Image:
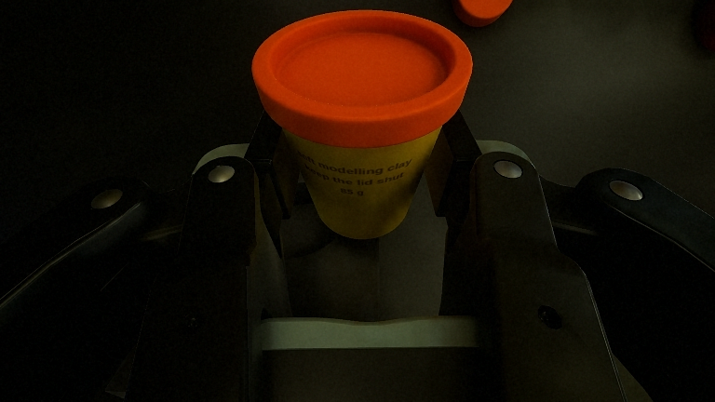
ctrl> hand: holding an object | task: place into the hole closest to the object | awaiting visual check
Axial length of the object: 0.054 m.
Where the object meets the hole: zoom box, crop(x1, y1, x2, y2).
crop(190, 0, 550, 360)
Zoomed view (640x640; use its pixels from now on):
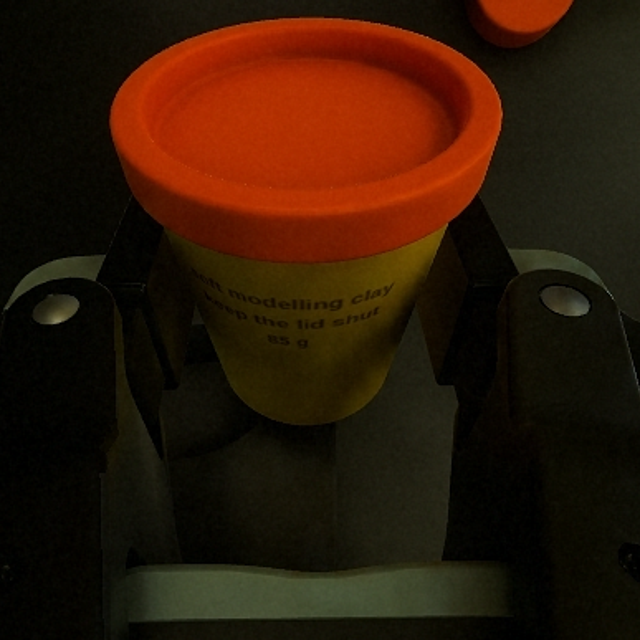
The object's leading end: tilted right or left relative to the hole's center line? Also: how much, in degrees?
1 degree right
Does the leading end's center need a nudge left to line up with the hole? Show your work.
Leading end at (306, 349), hole at (189, 381)
Gap along the axis ≈ 8.8 mm
Pushed straight in, it lands at (306, 378)
Its miss has a component of 117.0 px right
Scale that way ≈ 4.33 px/mm
Offset = 117.0 / 4.33 = 27.0 mm
So: Yes
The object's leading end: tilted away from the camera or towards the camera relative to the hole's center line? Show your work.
If it were straight, the object would be seen about 49° from end-on
It's seen about 38° from end-on
Its back end leans 49 - 38 = 11° towards the camera, so its leading end points away from the camera
So: Away
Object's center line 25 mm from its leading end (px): (305, 263)
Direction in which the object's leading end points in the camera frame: [0.02, 0.60, 0.80]
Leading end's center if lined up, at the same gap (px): (181, 353)
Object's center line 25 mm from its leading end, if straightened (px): (304, 247)
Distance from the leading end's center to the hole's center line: 27.4 mm
